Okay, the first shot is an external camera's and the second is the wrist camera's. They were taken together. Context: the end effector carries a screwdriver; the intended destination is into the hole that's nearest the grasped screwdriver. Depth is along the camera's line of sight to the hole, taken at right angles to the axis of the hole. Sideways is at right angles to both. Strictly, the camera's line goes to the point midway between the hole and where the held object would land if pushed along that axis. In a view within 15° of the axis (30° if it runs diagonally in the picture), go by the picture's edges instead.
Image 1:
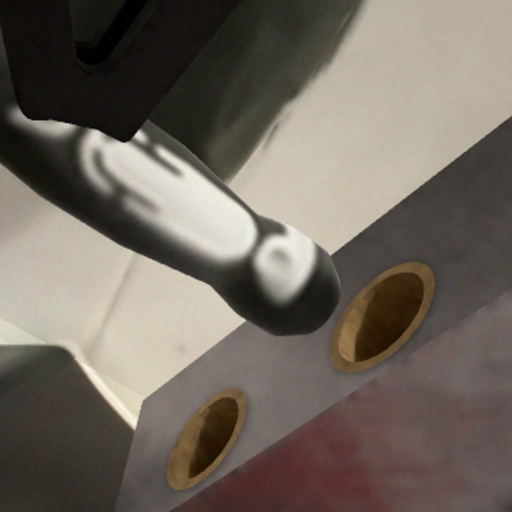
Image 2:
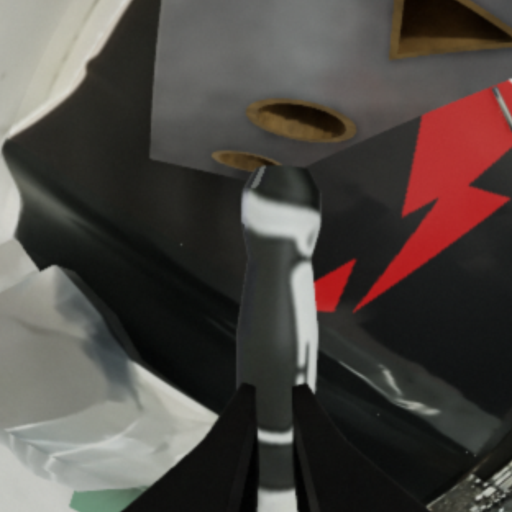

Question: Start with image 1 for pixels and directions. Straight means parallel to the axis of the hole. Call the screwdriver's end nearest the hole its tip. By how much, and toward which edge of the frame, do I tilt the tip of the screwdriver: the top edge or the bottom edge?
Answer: 5° toward the bottom edge
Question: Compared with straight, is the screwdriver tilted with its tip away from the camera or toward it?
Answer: It's tilted with its tip away from the camera.
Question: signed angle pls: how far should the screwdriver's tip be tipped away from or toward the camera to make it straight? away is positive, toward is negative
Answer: -8°
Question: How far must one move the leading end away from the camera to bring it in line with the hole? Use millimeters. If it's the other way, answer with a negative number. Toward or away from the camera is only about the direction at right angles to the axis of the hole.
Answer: -3.3
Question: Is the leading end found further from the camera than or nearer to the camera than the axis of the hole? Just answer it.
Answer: Further
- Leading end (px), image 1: (315, 304)
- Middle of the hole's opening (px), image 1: (379, 316)
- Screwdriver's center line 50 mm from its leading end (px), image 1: (112, 168)
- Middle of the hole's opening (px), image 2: (300, 122)
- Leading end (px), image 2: (282, 170)
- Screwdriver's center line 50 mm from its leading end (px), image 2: (276, 363)
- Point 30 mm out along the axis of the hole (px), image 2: (277, 243)
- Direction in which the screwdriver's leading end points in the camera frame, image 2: [0.03, -1.00, -0.03]
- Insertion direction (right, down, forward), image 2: [0.18, -0.98, 0.05]
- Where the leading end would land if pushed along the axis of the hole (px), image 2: (290, 130)
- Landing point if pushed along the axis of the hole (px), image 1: (352, 335)
